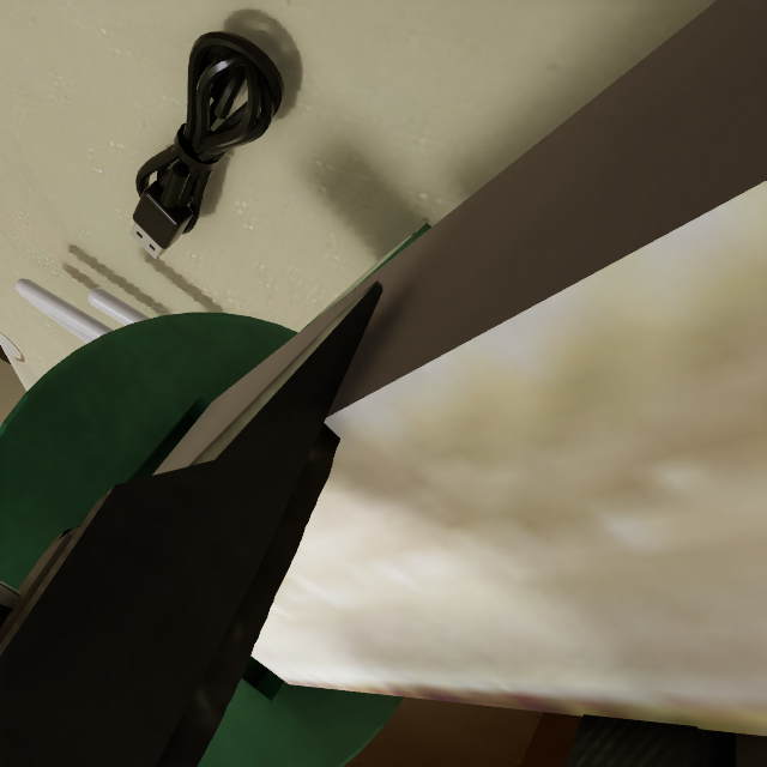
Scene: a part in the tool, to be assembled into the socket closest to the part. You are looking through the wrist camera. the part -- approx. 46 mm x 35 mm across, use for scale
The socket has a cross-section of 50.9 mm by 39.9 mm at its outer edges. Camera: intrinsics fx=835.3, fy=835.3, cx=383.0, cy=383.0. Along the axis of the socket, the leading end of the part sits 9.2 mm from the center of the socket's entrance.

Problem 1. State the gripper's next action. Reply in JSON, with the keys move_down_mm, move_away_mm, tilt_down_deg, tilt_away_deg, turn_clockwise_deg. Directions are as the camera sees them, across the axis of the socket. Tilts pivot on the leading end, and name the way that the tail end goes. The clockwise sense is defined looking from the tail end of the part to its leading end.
{"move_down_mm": 0.2, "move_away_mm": 0.1, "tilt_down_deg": 0, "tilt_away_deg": 0, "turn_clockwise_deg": 1}

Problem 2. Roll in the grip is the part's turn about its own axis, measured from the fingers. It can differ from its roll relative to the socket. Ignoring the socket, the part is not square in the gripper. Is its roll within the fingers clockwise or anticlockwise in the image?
Clockwise

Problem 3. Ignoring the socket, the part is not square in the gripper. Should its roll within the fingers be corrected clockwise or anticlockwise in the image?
Anticlockwise

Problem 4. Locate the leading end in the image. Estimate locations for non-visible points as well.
(249, 539)

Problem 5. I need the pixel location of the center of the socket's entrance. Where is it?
(234, 544)

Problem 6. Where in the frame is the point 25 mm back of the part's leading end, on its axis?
(298, 524)

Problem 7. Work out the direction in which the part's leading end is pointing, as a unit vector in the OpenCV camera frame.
[-0.48, 0.26, 0.84]

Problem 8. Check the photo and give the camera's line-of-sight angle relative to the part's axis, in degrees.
21

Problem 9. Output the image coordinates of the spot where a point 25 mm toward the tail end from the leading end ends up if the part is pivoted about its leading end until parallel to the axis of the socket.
(299, 525)

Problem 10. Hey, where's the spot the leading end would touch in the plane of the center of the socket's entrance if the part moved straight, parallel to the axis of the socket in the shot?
(234, 543)

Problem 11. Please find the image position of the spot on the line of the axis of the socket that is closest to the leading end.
(250, 540)
